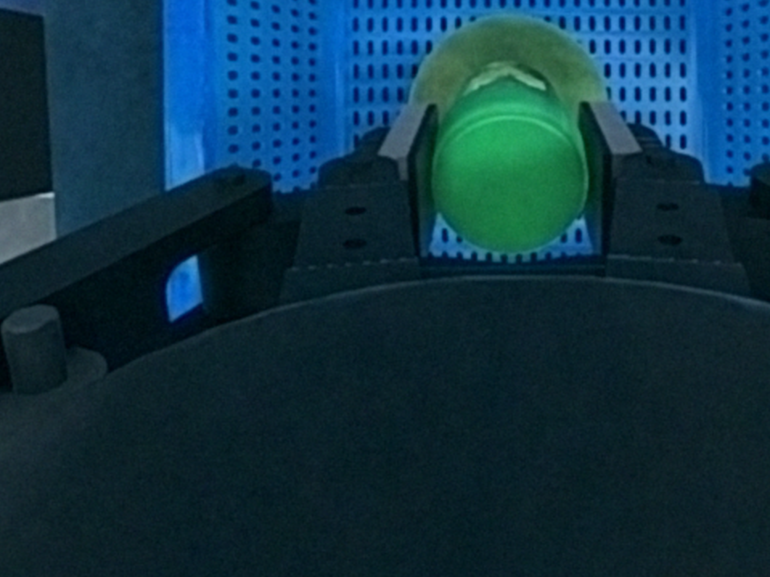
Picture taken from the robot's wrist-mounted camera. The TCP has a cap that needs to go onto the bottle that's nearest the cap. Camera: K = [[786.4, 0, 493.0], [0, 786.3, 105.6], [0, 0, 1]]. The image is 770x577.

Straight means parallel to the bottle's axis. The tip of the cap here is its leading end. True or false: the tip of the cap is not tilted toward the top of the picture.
False

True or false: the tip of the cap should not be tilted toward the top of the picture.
True

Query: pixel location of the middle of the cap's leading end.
(508, 153)

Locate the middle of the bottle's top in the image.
(506, 116)

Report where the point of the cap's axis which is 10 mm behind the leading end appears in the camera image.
(509, 169)

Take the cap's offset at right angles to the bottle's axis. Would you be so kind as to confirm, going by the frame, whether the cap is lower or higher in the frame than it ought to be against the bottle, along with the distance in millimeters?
Lower, 7 mm

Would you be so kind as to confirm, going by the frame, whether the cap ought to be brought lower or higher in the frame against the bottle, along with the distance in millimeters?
Higher, 7 mm

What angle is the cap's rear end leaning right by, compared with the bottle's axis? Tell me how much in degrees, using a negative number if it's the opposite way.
1.5

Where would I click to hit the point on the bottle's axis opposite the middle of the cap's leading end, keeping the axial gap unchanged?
(503, 118)

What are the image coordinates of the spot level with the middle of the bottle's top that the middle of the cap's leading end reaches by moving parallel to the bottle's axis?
(510, 145)

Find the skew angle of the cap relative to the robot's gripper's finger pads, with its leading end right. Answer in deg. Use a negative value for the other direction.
-0.5

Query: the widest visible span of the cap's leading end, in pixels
148

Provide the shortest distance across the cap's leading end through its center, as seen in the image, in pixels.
139

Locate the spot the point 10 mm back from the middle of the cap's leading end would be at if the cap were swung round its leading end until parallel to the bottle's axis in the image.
(507, 156)

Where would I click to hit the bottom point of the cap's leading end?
(508, 221)
